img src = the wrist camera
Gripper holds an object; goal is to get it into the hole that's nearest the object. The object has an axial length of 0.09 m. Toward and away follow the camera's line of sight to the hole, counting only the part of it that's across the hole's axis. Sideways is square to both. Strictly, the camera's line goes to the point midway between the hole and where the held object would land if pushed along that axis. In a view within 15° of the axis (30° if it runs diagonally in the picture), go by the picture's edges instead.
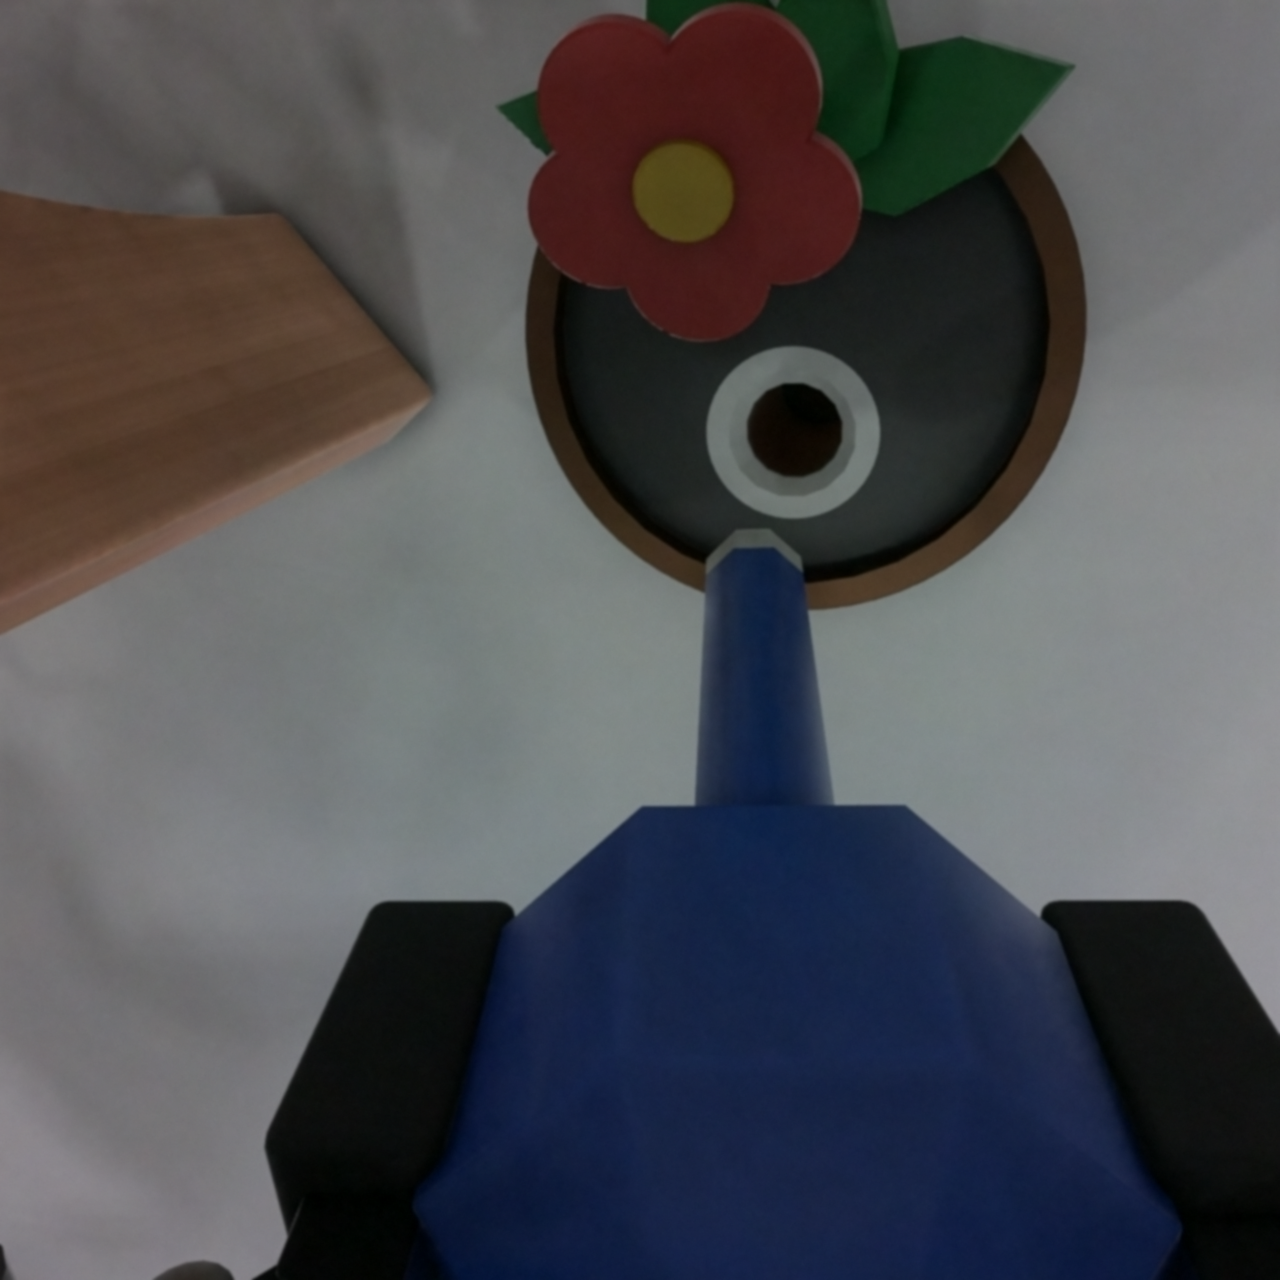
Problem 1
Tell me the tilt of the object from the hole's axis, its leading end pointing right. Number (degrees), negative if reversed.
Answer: -11
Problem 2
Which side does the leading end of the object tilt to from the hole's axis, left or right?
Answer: Left
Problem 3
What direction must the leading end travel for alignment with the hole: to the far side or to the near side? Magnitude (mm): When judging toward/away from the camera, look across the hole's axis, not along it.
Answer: 8.2 mm to the near side
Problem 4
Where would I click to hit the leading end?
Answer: (753, 564)
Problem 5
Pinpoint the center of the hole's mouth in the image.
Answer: (791, 434)
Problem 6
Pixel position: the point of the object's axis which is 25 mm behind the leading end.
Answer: (758, 677)
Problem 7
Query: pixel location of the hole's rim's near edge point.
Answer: (819, 381)
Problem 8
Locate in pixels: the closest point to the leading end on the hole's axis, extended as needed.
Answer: (760, 487)
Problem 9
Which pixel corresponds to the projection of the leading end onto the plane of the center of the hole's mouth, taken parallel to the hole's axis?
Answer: (784, 501)
